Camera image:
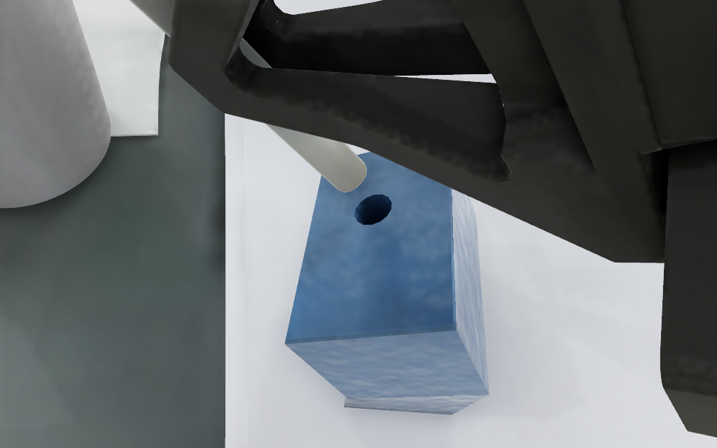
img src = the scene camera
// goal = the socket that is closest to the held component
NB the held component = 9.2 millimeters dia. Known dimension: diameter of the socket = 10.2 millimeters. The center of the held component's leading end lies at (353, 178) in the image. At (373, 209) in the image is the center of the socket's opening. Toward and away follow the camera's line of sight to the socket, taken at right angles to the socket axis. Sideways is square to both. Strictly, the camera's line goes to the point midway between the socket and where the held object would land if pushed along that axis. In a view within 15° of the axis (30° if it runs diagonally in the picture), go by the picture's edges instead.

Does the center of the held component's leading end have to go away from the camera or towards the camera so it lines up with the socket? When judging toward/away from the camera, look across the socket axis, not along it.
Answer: towards
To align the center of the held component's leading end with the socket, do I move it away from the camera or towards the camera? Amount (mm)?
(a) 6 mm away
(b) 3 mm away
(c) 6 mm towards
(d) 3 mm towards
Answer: d
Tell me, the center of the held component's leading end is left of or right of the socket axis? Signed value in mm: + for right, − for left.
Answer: 0
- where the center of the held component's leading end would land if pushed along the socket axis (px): (367, 204)
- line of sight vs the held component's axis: 56 deg
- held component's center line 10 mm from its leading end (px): (327, 153)
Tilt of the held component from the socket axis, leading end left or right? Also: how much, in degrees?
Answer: 14 deg right
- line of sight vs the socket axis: 47 deg
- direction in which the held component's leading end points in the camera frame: [0.59, 0.52, 0.62]
